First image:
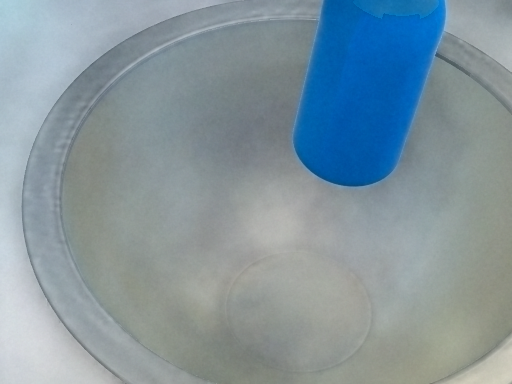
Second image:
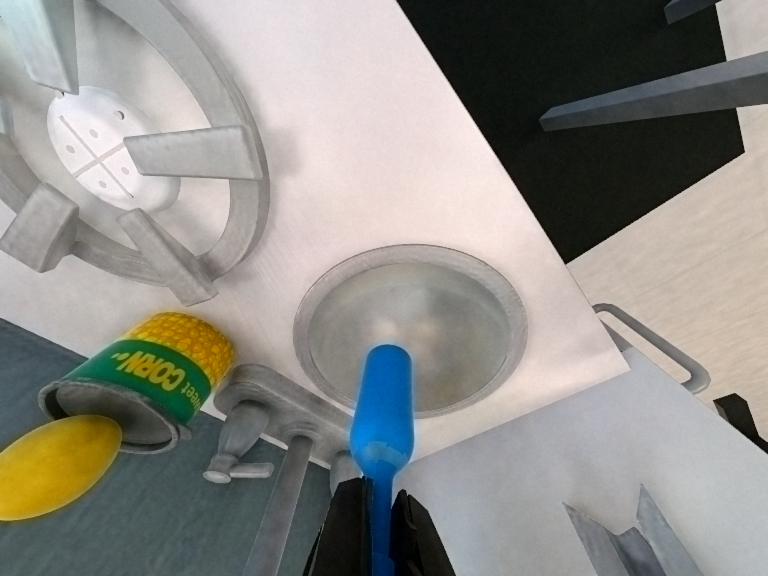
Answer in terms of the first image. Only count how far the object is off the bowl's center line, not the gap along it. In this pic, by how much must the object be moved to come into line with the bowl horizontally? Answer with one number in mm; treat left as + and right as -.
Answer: +8.6 mm
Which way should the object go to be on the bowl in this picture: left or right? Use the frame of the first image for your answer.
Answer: left
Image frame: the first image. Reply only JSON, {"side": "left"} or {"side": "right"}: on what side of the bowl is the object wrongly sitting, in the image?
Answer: {"side": "right"}
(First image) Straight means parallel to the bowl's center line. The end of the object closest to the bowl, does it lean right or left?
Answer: It leans left.
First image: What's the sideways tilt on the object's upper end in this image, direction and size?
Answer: Right, 5°
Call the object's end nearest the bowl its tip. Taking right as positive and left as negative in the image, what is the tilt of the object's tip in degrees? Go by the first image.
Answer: -5°
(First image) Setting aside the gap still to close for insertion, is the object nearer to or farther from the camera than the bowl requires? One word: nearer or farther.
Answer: farther
